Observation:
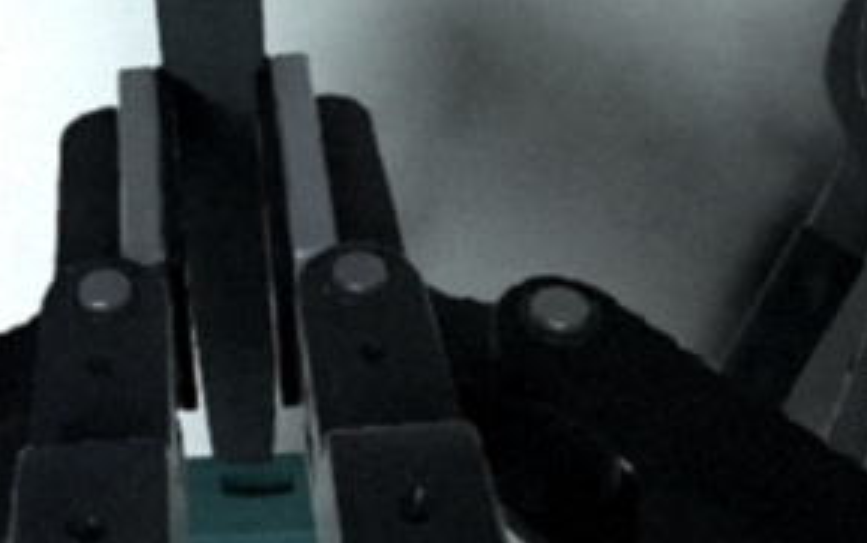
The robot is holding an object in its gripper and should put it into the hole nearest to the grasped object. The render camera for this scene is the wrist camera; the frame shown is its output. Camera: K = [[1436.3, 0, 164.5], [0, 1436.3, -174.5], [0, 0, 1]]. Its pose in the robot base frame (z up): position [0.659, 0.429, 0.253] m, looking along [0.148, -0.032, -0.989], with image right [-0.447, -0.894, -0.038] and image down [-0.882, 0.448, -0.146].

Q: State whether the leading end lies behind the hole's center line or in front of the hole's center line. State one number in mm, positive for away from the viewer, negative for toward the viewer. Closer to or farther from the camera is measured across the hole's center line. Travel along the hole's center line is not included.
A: 0

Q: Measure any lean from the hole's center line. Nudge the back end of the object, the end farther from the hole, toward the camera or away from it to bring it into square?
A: Away from it

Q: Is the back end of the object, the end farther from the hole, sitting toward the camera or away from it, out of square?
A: Toward the camera

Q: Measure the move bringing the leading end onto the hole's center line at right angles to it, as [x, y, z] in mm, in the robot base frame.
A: [-0.9, -1.6, 0.4]

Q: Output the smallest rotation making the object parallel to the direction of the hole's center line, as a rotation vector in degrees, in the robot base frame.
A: [4, 9, 0]

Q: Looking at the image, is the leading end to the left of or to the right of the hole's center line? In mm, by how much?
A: 2 mm left

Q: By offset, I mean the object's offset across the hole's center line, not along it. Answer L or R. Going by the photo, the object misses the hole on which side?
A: L

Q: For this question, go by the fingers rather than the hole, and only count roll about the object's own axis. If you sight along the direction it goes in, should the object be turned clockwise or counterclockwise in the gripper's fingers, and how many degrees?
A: Counterclockwise, 7 degrees

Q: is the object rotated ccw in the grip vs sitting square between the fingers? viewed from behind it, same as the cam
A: no

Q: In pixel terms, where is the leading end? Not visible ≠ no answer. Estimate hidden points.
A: (243,458)

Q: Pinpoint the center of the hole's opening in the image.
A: (257,484)

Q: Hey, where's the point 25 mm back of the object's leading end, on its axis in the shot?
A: (237,361)

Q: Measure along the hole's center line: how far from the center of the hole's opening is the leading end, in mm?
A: 5 mm

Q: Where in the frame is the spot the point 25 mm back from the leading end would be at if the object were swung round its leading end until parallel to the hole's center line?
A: (236,339)

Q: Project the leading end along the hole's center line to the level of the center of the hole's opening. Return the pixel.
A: (245,483)
